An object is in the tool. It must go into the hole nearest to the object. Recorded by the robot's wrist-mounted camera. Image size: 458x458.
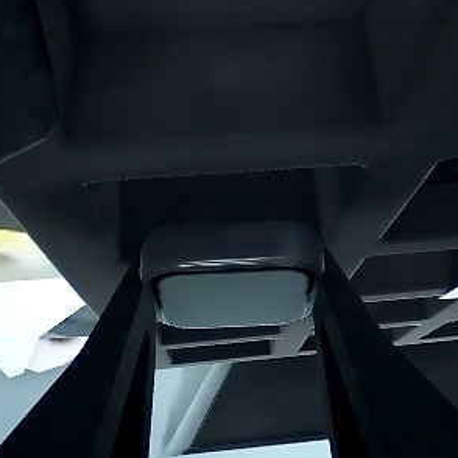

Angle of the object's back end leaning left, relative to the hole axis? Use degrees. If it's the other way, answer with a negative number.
3

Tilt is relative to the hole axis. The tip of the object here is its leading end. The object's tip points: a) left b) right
b

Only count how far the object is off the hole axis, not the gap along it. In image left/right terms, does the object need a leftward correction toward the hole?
Yes

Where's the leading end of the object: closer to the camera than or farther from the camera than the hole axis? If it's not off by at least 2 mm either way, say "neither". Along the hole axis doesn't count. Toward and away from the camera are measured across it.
Closer

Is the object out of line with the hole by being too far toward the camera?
Yes

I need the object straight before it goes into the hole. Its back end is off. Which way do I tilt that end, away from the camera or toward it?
Away from the camera.
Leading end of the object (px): [232, 253]
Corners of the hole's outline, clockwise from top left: [79, 184], [368, 165], [324, 247], [118, 263]
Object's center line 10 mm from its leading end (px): [234, 296]
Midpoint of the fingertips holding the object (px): [232, 267]
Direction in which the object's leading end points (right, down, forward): [-0.05, -0.86, 0.50]
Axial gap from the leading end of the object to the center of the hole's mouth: 12.4 mm
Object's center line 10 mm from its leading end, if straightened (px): [236, 297]
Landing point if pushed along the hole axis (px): [228, 201]
